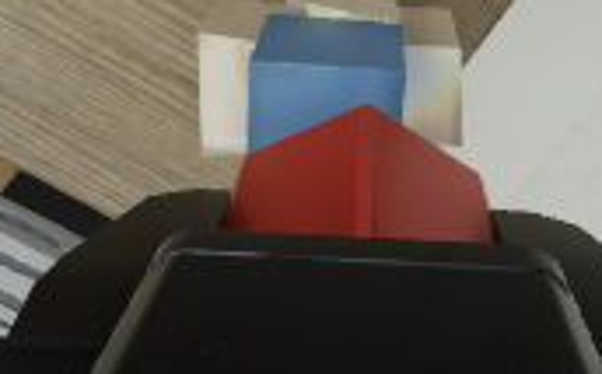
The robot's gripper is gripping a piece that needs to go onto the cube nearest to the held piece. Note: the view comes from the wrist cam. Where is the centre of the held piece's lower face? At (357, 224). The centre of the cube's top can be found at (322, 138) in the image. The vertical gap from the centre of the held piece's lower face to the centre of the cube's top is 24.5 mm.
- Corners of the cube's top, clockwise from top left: (246, 58), (408, 70), (393, 212), (243, 202)
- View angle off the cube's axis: 26.0 deg
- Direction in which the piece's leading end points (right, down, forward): [0.01, -0.39, 0.92]
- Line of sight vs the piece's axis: 30.8 deg
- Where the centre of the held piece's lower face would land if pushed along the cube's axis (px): (359, 158)
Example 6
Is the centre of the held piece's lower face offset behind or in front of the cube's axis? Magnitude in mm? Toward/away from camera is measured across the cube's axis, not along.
4 mm behind
